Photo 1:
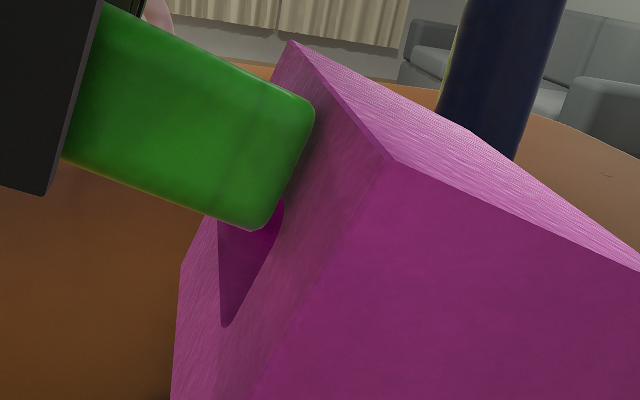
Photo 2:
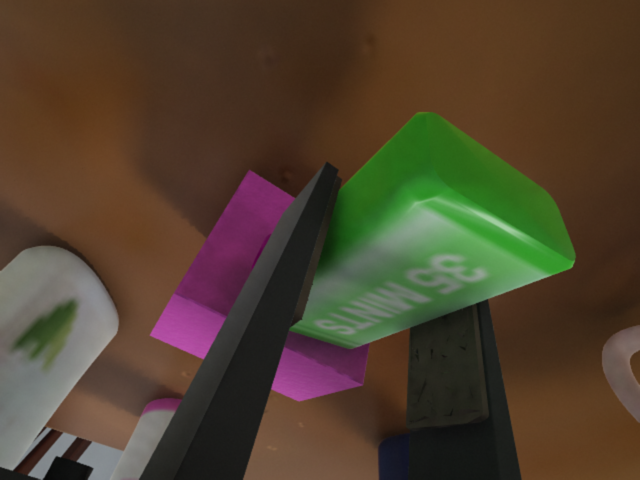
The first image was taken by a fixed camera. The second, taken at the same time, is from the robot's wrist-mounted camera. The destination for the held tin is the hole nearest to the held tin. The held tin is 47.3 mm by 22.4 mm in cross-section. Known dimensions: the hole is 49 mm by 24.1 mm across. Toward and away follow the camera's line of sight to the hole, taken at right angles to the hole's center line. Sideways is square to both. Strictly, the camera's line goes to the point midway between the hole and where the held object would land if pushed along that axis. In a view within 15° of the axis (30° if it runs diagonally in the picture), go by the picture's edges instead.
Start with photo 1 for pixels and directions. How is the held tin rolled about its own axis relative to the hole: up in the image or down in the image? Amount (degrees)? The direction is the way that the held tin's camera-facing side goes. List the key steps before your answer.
Across its leading end, its midline runs from (243, 200) to (292, 93)
Matched to the hole, that would run from (242, 197) to (294, 95)
So it's rolled about 10° up in the image
Answer: up, 10 degrees
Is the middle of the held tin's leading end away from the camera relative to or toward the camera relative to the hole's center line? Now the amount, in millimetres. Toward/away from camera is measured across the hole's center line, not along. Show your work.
Photo 1: leading end at (267, 147), hole at (243, 211)
Photo 2: leading end at (308, 308), hole at (310, 280)
Let g be the gap along the axis, d the offset away from photo 1's camera, and s the offset downward in photo 1
s ≈ -12.9 mm
In photo 1 it looks 0.0 mm out along the axis: 0.97 g + 0.23 d + 0.01 s = 0.0
In photo 2 it looks 8.3 mm across the axis (down is positive): 0.66 d - 0.75 s = 8.3
Solving: g = 0.6 mm, d = -2.1 mm
Answer: toward, 2.1 mm
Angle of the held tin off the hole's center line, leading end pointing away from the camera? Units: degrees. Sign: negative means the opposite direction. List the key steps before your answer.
If it were straight, the held tin would be seen about 77° from end-on
It's seen about 77° from end-on
Its rear end leans 77 - 77 = 0°
Answer: 0
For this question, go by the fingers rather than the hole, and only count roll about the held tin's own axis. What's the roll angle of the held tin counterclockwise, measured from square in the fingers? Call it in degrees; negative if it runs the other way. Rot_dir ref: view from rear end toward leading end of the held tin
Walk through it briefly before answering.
Across its leading end, its midline runs from (243, 200) to (292, 93)
Square in the fingers, that would run from (242, 197) to (294, 95)
So it's rolled about 10° counterclockwise
Answer: 10
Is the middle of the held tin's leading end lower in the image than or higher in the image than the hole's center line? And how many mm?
higher, 12.9 mm
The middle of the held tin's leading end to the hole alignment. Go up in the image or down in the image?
down
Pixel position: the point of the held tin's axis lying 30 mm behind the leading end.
(108, 78)
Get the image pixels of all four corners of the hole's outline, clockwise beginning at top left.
(259, 118), (288, 217), (221, 342), (216, 207)
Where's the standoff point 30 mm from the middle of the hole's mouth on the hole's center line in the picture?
(84, 151)
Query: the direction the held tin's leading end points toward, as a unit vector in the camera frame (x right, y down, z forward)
[0.87, 0.36, 0.34]
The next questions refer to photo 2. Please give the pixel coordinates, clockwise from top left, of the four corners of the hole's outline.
(268, 229), (362, 283), (352, 331), (247, 275)
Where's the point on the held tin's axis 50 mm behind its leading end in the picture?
(394, 256)
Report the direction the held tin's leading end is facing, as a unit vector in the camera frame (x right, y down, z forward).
[-0.52, 0.45, 0.73]
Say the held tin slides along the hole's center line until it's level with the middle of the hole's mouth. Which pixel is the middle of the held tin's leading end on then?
(307, 309)
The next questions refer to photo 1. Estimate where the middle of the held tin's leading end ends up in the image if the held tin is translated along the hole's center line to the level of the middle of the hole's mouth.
(271, 149)
